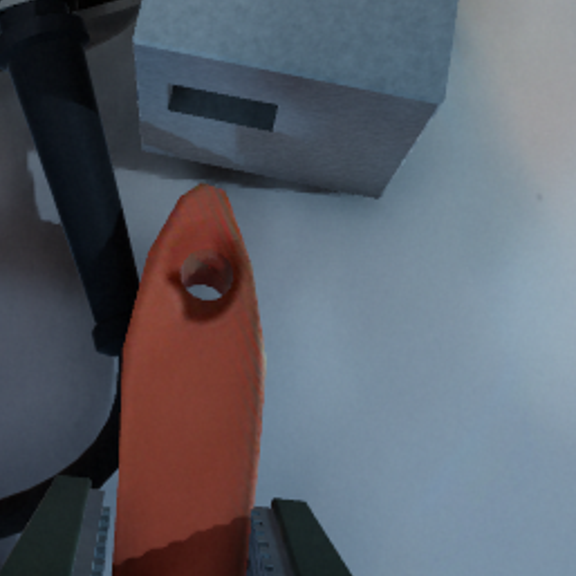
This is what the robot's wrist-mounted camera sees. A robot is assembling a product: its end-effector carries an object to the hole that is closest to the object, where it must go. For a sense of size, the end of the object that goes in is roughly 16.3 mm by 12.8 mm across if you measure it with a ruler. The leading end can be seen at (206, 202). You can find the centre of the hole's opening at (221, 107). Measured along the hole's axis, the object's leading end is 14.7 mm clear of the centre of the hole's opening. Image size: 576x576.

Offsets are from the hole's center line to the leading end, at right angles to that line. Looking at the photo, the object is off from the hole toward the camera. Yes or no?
No
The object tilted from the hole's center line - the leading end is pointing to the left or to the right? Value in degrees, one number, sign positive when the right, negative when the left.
-4.2
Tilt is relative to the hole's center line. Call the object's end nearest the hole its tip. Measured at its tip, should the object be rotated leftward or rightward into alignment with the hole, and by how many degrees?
Rightward, 4.2°
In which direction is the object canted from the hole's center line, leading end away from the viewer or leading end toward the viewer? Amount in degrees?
away, 14.7°
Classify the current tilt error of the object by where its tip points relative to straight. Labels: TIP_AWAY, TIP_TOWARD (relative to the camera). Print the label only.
TIP_AWAY
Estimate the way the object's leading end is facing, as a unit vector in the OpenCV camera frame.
[0.12, -0.80, 0.59]
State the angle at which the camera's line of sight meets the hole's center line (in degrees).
72.1°
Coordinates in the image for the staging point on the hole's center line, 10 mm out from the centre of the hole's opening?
(208, 167)
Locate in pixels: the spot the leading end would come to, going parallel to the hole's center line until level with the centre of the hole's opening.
(224, 114)
